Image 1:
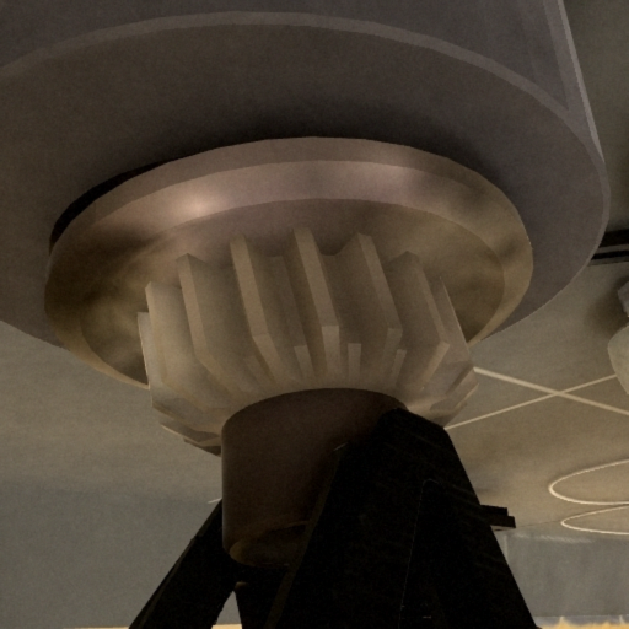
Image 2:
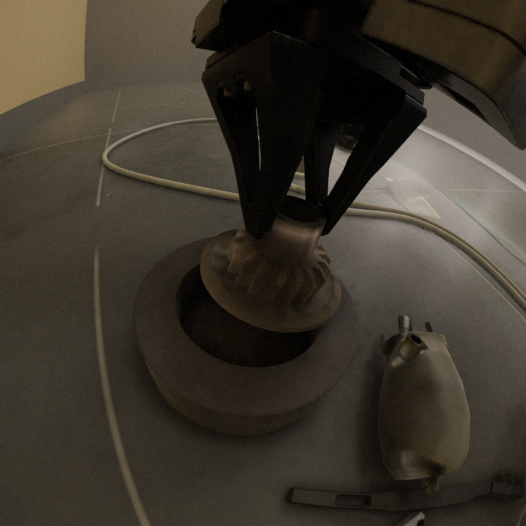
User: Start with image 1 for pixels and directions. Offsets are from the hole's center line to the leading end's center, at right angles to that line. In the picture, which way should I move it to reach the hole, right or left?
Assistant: left
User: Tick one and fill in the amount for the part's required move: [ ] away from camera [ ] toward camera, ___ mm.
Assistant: Away from camera, 15 mm
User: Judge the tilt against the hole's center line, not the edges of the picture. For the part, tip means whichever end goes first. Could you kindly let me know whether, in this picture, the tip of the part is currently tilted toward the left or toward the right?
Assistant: The tip is tilted toward the left.
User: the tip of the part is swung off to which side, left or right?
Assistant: left
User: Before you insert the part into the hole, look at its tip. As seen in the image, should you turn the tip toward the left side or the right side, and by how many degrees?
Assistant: The right side, 4 degrees
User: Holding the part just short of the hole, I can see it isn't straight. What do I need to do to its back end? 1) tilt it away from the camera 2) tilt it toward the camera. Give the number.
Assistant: 1
